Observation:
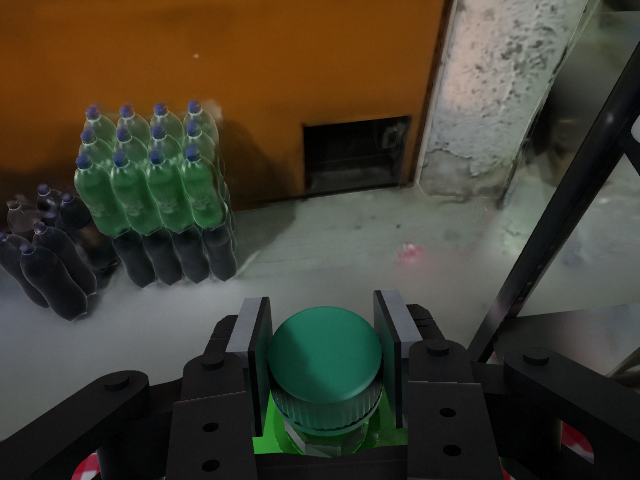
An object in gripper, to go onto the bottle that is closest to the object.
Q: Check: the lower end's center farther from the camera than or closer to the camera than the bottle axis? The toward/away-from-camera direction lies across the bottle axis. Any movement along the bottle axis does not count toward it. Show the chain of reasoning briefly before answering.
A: Lower end at (326, 382), bottle at (326, 401)
Gap along the axis ≈ 5.3 mm
Pushed straight on, it lands at (326, 389)
Its miss has a component of 12.5 px farther from the camera
Scale that way ≈ 3.41 px/mm
Offset = 12.5 / 3.41 = 3.7 mm
Answer: Farther

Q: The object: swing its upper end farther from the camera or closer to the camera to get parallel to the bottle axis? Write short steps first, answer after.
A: Lower end at (326, 382)
10 mm back along its center line: (325, 363)
If it were straight, that would be at (326, 368)
The difference has a component of 5.4 px farther from the camera
At about 3.54 px/mm, that's 5.4 / 3.54 = 1.5 mm
Its upper end leans asin(1.5 / 10) = 9° that way, so its lower end points closer to the camera
Answer: Closer

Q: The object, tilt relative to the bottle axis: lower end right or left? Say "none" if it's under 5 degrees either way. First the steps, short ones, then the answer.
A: Lower end at (326, 382)
10 mm back along its center line: (325, 363)
If it were straight, that would be at (326, 368)
The difference has a component of 1.4 px left
At about 3.74 px/mm, that's 1.4 / 3.74 = 0.4 mm
Its upper end leans asin(0.4 / 10) = 2° that way, so its lower end points right
Answer: none

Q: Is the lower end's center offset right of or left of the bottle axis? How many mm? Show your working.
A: Lower end at (326, 382), bottle at (326, 401)
Gap along the axis ≈ 5.3 mm
Pushed straight on, it lands at (326, 389)
Its miss has a component of 0.6 px left
Scale that way ≈ 3.48 px/mm
Offset = 0.6 / 3.48 = 0.2 mm
Answer: Left, 0.2 mm

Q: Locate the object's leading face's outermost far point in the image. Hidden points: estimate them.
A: (327, 336)

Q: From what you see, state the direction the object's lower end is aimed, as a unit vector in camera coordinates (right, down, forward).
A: [0.04, 0.71, 0.70]

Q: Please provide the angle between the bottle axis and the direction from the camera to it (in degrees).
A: 19 degrees
